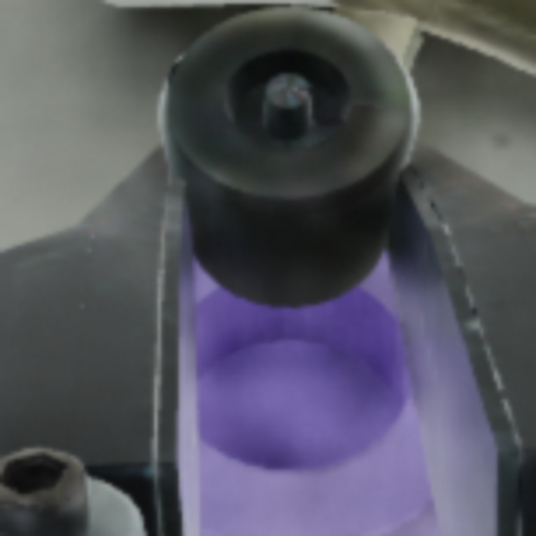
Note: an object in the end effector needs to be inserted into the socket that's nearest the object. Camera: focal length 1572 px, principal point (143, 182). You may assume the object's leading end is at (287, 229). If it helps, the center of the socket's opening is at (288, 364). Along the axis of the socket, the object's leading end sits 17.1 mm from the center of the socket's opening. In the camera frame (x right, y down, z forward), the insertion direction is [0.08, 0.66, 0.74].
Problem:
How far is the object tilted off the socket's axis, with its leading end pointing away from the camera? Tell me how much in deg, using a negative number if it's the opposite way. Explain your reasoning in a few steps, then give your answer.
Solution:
Leading end at (287, 229)
20 mm back along its center line: (287, 89)
If it were straight, that would be at (284, 66)
The difference has a component of 21.2 px towards the camera
At about 8.98 px/mm, that's 21.2 / 8.98 = 2.4 mm
Its top leans asin(2.4 / 20) = 7° that way, so its leading end points away from the camera
Answer: 7
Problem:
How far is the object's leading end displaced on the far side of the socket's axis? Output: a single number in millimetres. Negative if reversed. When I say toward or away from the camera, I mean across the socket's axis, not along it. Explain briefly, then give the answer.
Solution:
Leading end at (287, 229), socket at (288, 364)
Gap along the axis ≈ 17.1 mm
Pushed straight in, it lands at (290, 342)
Its miss has a component of 21.9 px away from the camera
Scale that way ≈ 8.56 px/mm
Offset = 21.9 / 8.56 = 2.6 mm
Answer: 2.6
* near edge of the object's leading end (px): (289, 317)
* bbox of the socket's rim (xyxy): [167, 269, 411, 470]
